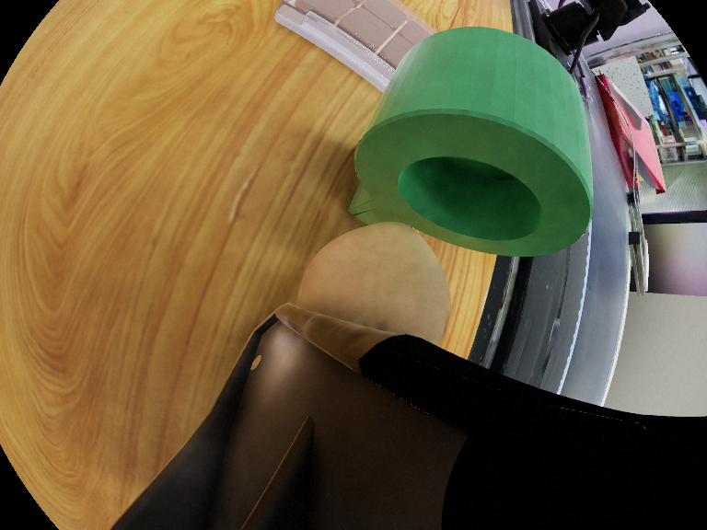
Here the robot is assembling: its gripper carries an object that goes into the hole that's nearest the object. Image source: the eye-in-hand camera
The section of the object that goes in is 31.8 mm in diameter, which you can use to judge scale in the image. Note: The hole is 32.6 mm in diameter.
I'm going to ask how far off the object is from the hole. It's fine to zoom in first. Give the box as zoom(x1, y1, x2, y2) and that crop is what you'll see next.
zoom(240, 170, 600, 530)
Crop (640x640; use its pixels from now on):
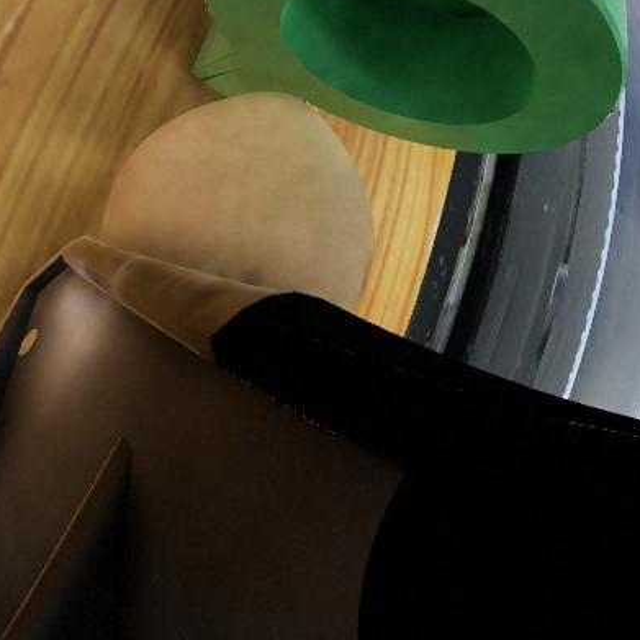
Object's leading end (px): (290, 98)
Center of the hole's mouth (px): (405, 63)
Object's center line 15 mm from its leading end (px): (248, 211)
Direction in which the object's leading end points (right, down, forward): [0.37, -0.92, 0.14]
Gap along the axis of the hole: 8 mm
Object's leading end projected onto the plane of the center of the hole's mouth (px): (309, 46)
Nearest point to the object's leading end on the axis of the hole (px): (390, 120)
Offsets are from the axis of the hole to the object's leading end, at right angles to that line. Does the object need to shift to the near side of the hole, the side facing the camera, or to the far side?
near
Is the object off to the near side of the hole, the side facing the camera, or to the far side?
far
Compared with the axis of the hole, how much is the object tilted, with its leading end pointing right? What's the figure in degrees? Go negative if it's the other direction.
0.3
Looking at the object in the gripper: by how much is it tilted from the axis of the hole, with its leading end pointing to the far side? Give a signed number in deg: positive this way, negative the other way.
-1.2
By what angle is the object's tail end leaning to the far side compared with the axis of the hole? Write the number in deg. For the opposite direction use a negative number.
1.2
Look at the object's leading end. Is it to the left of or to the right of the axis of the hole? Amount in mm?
Left, 12 mm
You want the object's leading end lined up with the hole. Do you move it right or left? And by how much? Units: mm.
Right, 12 mm
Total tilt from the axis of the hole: 1.2 degrees
